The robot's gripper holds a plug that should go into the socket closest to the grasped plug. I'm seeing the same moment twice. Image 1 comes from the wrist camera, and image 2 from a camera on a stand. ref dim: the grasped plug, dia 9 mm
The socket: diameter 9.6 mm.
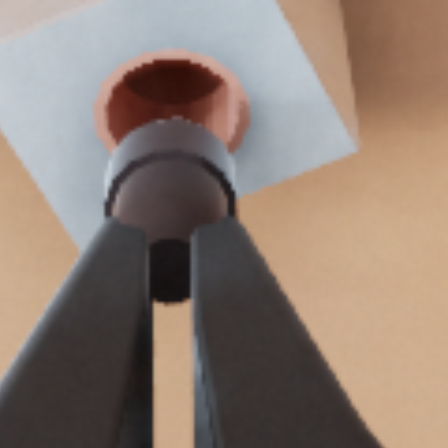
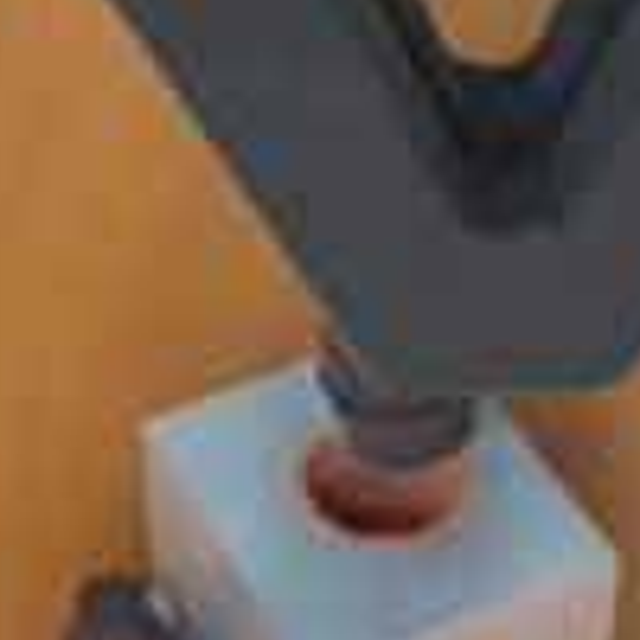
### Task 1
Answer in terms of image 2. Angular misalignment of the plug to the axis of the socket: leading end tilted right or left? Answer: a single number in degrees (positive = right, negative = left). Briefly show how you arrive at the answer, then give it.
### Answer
Leading end at [410, 429]
10 mm back along its center line: [383, 308]
If it were straight, that would be at [412, 307]
The difference has a component of 29.1 px left
At about 17.76 px/mm, that's 29.1 / 17.76 = 1.6 mm
Its tail end leans asin(1.6 / 10) = 9° that way, so its leading end points right
Answer: 9
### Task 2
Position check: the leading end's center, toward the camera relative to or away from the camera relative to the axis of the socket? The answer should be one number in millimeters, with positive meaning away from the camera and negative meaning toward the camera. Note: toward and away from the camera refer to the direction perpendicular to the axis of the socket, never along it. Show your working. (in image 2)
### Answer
Image 2: leading end at [410, 429], socket at [383, 477]
Image 1: leading end at [171, 169], socket at [171, 114]
Let g be the gap along the axis, d the offset away from image 2's camera, and s the offset to the right in image 2
s ≈ 1.6 mm
In image 2 it looks 2.9 mm out along the axis: 0.67 g + 0.74 d - 0.01 s = 2.9
In image 1 it looks 0.1 mm across the axis (right is positive): 1.0 d - 0.02 s = 0.1
Solving: g = 4.2 mm, d = 0.1 mm
Answer: 0.1
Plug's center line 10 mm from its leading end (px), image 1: [170, 246]
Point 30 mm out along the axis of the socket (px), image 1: [164, 439]
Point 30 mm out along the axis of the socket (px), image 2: [384, 89]
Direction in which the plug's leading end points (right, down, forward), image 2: [0.16, 0.73, 0.67]
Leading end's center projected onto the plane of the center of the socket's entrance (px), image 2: [410, 476]
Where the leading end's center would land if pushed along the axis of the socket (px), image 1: [172, 132]
